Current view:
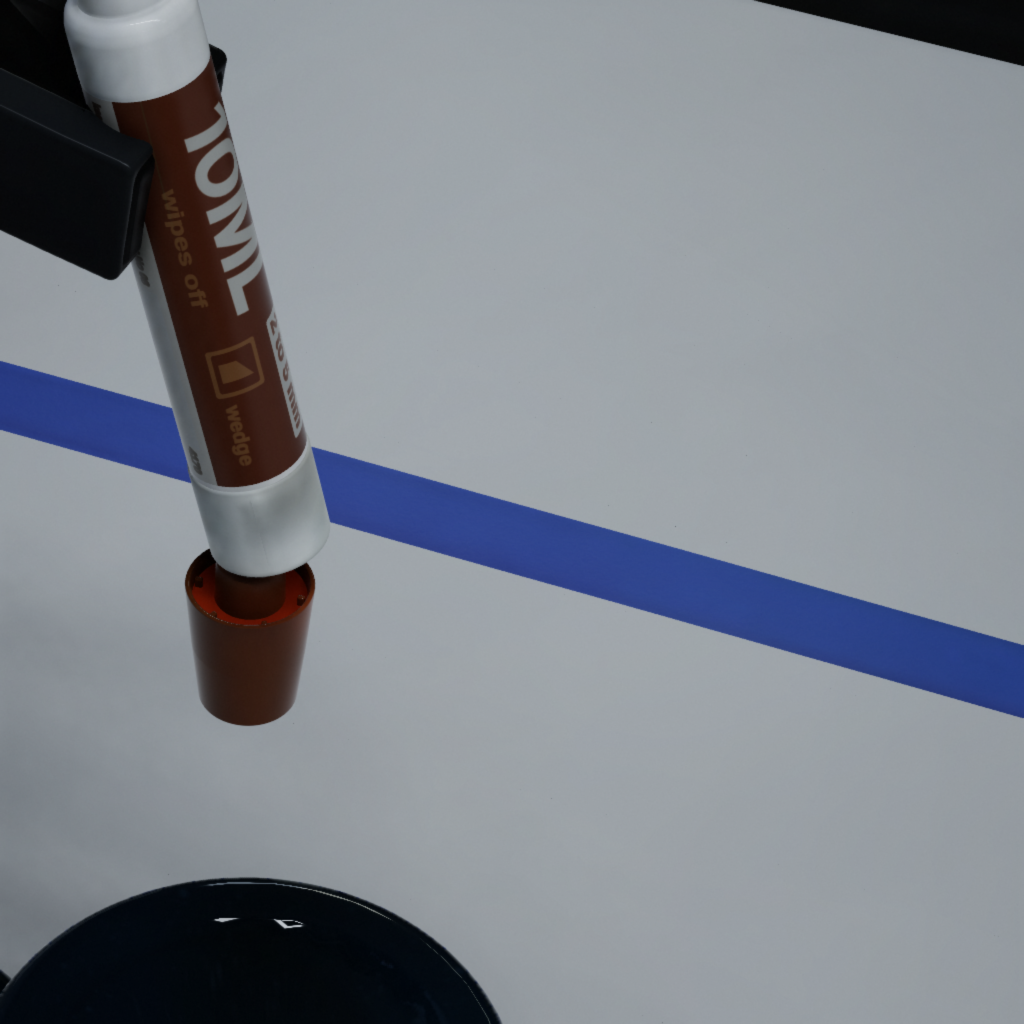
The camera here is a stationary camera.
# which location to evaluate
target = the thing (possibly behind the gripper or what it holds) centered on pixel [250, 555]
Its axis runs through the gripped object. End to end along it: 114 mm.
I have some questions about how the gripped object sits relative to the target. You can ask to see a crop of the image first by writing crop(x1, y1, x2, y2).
crop(80, 350, 410, 680)
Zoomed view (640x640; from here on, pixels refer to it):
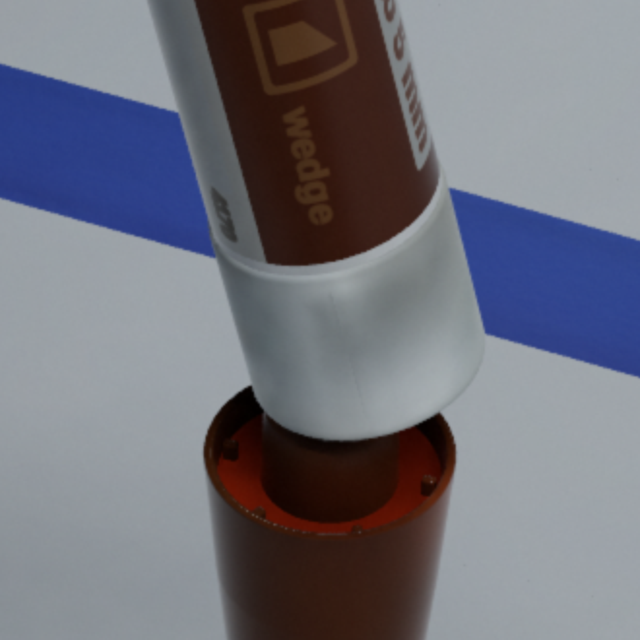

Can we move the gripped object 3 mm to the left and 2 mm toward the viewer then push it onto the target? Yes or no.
No. Tilt the gripped object's upper end 13° to the right and 3° toward the viewer, pivoting on its bottom. Then make that move, and slide it straight on.

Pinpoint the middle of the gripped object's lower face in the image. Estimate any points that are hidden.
(369, 363)

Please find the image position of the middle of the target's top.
(331, 398)

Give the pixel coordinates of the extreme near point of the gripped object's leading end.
(366, 441)

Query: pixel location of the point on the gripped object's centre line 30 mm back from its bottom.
(286, 49)

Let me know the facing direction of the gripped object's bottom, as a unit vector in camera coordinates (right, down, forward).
[0.16, 0.76, 0.63]

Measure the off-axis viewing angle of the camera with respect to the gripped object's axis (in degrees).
51°

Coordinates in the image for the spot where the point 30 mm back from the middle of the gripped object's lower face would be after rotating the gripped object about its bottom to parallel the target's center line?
(378, 55)

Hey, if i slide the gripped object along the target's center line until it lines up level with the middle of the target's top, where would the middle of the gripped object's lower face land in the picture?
(369, 383)
